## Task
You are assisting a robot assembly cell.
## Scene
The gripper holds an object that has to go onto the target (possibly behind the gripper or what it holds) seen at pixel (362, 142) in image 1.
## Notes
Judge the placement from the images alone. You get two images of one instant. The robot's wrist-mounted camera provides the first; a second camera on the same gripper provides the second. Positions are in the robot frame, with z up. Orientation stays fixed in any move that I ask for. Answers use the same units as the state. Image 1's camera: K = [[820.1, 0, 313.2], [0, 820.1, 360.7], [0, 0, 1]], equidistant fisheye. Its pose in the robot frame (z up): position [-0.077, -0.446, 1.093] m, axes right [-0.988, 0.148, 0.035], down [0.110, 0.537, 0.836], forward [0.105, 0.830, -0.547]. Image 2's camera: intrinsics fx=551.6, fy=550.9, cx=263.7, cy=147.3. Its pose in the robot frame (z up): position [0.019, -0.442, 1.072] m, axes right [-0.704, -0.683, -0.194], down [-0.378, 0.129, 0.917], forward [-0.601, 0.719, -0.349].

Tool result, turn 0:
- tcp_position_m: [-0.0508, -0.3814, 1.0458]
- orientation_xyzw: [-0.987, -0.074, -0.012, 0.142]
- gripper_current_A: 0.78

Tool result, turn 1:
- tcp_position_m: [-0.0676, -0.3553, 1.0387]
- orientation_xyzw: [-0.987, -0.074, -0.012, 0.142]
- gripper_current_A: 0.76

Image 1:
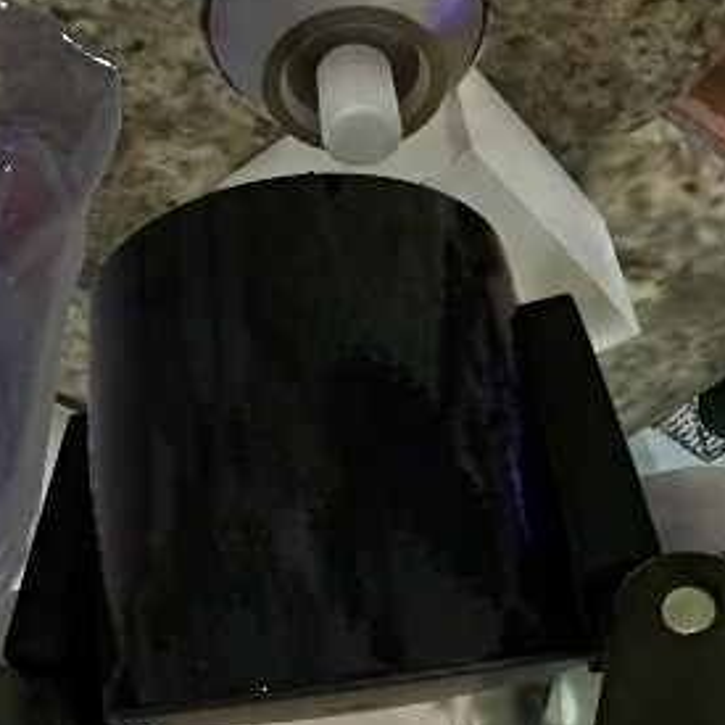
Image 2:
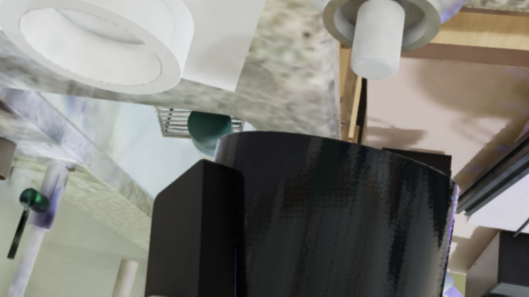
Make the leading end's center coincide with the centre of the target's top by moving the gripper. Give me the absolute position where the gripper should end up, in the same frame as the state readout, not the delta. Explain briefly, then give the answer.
Now at [-0.0676, -0.3553, 1.0387]
Move by [-0.0098, 0.0013, -0.0306]
x: -0.0676 - 0.0098 = -0.0774
y: -0.3553 + 0.0013 = -0.3540
z: 1.0387 - 0.0306 = 1.0081
Answer: [-0.0774, -0.3540, 1.0081]

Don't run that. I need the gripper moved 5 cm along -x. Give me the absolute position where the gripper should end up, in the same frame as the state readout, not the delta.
[-0.1176, -0.3553, 1.0387]
